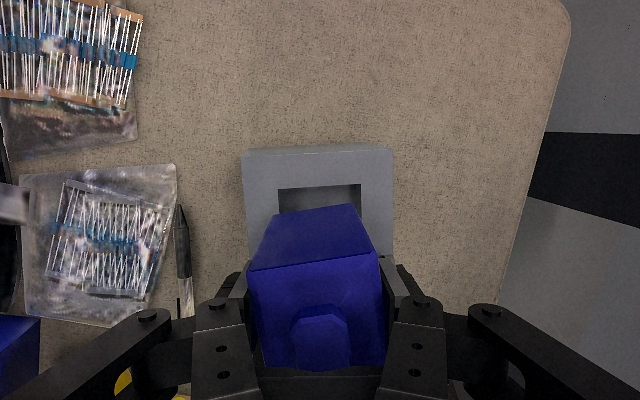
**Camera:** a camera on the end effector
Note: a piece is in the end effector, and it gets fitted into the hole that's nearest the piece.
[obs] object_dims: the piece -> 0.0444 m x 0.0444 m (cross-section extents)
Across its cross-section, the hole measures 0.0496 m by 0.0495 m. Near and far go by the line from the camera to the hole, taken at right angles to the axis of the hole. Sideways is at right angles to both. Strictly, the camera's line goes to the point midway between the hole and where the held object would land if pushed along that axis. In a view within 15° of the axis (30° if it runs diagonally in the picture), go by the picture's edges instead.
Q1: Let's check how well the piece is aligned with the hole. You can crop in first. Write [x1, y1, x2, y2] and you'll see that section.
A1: [230, 120, 480, 370]
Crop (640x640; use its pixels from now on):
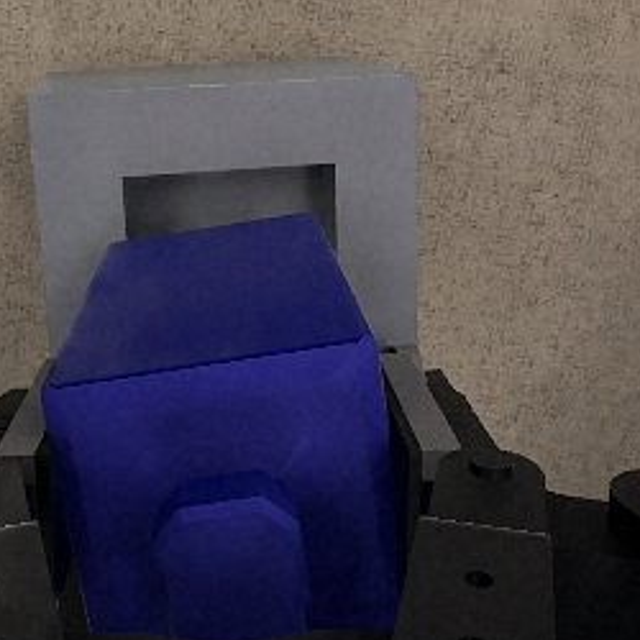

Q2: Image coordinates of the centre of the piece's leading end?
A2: [227, 326]

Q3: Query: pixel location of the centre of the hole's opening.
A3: [234, 273]

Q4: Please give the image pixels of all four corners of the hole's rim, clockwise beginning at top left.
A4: [120, 176], [335, 161], [340, 363], [135, 382]

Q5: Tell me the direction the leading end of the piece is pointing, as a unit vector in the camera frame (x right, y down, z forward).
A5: [-0.01, -0.20, 0.98]

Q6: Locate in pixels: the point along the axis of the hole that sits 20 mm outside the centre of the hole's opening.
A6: [246, 298]

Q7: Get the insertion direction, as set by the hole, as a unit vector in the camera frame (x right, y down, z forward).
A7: [-0.12, -0.20, 0.97]

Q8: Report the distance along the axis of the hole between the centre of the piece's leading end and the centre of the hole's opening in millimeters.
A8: 20.7 mm

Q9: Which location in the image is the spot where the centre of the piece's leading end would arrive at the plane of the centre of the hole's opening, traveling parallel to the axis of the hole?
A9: [216, 297]

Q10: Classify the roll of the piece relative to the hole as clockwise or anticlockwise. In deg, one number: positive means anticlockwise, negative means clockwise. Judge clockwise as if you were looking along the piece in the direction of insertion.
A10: +6.2

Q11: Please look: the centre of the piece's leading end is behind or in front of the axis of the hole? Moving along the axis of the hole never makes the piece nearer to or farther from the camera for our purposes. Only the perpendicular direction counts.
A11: Behind

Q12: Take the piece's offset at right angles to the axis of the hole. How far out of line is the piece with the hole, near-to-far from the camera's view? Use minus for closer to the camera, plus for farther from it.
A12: +3.8 mm

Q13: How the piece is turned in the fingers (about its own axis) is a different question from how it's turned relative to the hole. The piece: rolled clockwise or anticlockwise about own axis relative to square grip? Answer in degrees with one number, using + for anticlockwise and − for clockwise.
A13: +8.2

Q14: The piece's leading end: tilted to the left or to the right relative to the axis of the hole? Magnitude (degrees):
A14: Right, 5.7°

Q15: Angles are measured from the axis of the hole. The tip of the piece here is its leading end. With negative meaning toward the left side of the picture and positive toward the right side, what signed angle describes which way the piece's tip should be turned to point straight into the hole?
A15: -5.7°
